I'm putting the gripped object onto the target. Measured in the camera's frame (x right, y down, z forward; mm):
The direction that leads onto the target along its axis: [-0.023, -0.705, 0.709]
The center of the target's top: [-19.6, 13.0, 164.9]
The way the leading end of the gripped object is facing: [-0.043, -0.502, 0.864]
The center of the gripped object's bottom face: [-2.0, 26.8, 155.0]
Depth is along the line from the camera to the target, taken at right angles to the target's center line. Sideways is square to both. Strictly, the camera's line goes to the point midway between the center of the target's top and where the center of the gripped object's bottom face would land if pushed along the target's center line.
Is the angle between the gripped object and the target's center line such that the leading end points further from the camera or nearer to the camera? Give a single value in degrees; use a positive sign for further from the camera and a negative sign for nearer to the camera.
15

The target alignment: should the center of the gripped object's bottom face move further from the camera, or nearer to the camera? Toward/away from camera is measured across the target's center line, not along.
nearer

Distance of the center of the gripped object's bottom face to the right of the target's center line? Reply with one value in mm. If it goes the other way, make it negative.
17.3
